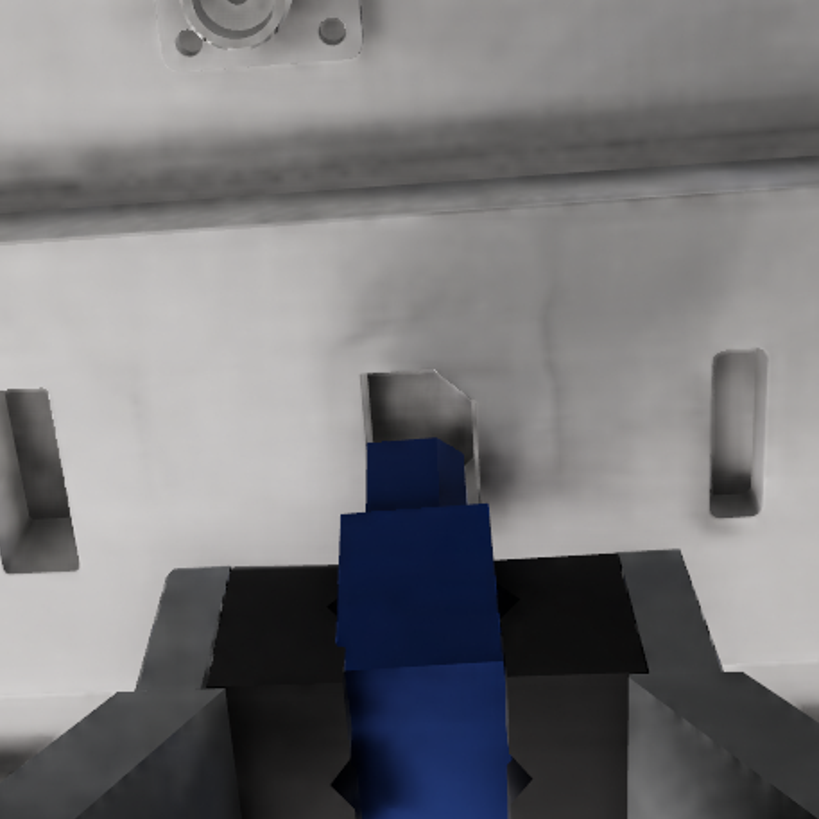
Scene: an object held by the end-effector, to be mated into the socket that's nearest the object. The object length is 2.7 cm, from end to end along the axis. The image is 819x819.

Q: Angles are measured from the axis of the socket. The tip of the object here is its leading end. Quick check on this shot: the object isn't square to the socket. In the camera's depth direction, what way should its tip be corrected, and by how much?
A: Away from the camera, 12°
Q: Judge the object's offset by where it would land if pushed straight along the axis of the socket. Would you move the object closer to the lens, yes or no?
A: Yes
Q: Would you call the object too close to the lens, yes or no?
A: No
